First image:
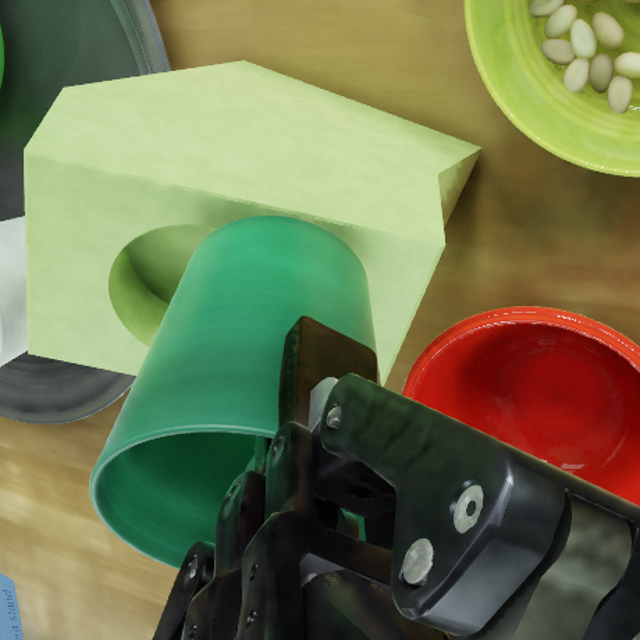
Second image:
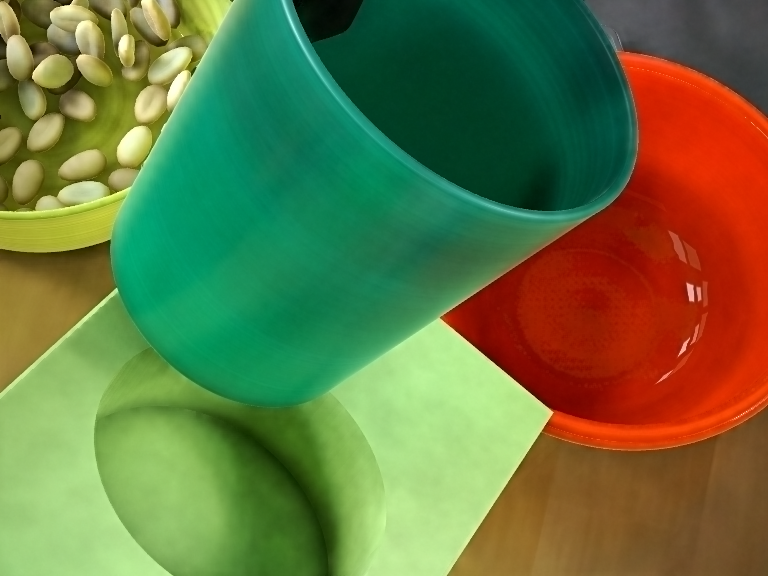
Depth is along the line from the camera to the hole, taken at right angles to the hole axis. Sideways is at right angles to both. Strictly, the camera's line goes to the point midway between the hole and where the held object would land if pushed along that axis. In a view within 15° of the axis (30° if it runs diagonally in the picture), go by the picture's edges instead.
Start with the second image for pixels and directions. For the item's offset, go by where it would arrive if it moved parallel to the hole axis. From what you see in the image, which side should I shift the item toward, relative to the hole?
The right
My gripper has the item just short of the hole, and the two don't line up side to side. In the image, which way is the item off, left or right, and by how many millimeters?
Left, 23 mm
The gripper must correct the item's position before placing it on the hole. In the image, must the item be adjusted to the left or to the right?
To the right
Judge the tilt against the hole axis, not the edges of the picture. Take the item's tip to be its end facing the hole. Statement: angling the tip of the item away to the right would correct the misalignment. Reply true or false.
true
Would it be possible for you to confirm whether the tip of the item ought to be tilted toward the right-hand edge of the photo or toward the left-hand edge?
It ought to be tilted toward the right-hand edge.
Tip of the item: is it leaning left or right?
Left.
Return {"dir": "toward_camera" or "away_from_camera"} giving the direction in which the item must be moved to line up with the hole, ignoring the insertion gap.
{"dir": "toward_camera"}
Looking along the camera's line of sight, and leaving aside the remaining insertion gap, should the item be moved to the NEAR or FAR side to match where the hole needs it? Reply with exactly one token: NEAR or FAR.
NEAR
